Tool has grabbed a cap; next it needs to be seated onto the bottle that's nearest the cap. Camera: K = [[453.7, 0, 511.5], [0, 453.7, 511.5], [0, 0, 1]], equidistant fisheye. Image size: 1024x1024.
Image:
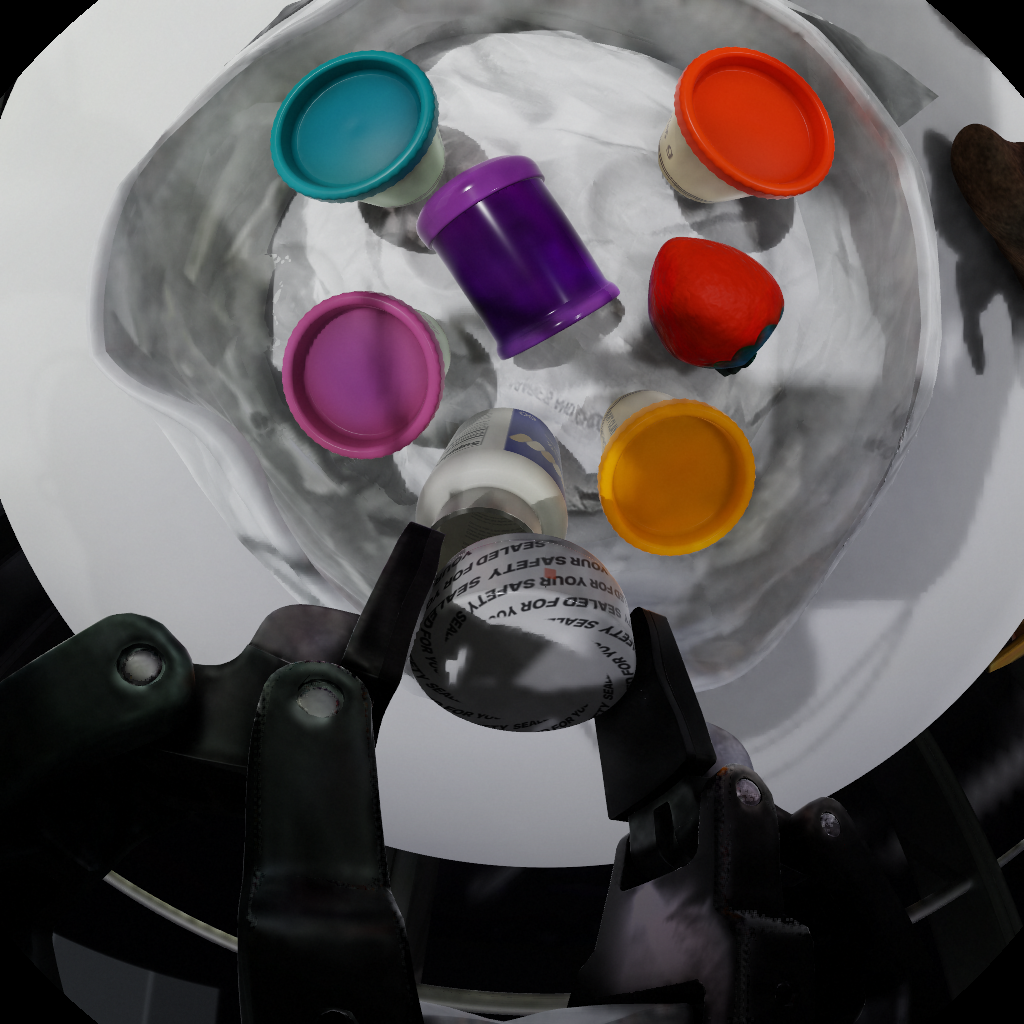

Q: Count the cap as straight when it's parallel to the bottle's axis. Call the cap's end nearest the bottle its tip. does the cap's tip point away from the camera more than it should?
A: no

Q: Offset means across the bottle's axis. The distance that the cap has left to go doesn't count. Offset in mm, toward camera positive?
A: 8.6 mm

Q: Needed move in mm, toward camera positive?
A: -8.6 mm
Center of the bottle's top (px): [482, 564]
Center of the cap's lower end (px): [525, 607]
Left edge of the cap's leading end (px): [433, 595]
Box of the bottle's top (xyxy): [420, 507, 545, 614]
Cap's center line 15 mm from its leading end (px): [522, 665]
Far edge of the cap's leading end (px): [514, 665]
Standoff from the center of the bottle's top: 26.4 mm
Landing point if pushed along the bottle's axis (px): [528, 541]
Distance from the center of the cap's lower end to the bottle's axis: 14.0 mm
